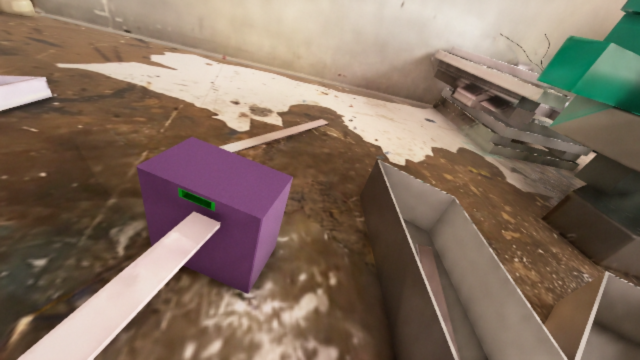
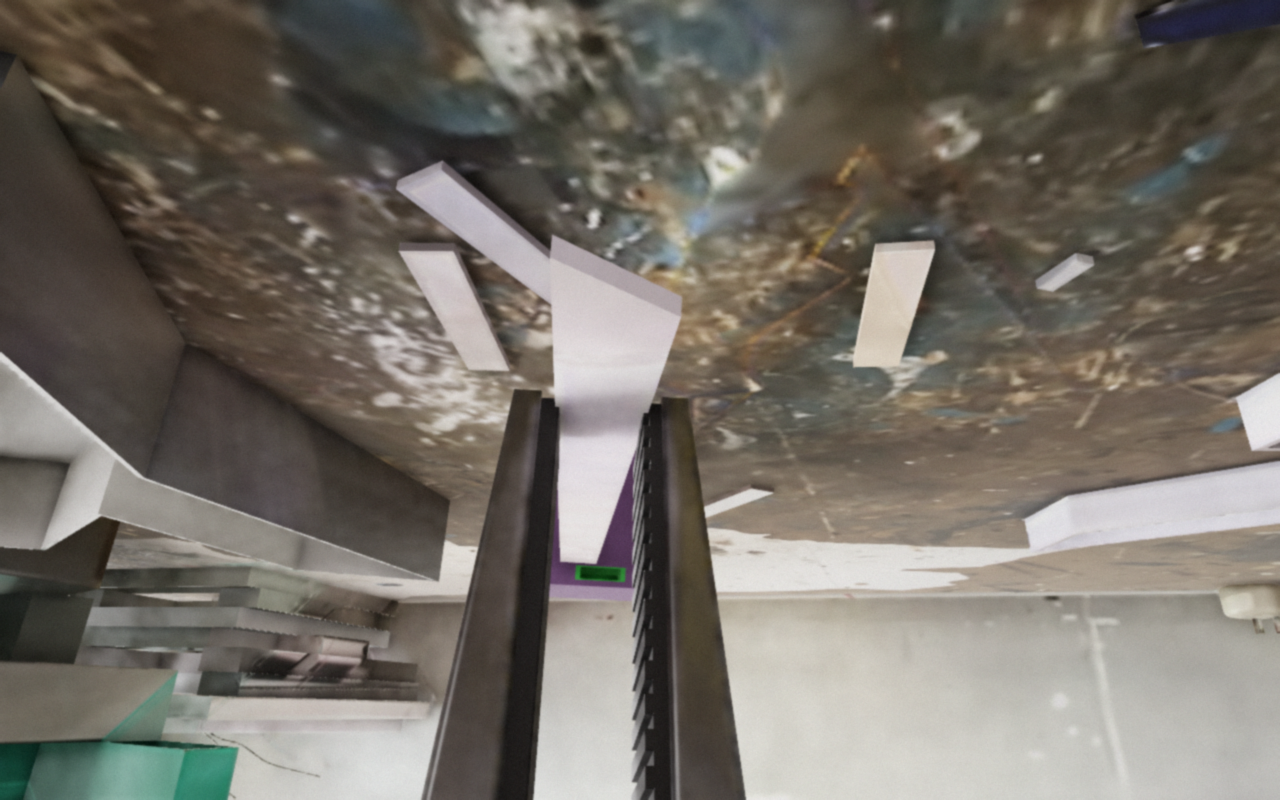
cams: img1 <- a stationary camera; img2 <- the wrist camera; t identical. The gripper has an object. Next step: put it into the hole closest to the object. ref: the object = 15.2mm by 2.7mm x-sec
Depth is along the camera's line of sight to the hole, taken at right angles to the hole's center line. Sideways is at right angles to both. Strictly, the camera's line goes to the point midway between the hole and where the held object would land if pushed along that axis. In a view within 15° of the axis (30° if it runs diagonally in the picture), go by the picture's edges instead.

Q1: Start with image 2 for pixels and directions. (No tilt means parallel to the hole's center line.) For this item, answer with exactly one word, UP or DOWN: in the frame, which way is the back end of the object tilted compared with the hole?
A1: DOWN
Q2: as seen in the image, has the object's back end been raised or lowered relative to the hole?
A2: it's been lowered.
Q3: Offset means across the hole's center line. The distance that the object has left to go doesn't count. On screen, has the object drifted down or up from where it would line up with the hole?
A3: Up
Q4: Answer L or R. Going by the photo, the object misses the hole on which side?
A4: L
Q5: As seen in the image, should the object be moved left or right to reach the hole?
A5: Right
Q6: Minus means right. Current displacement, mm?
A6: 10 mm
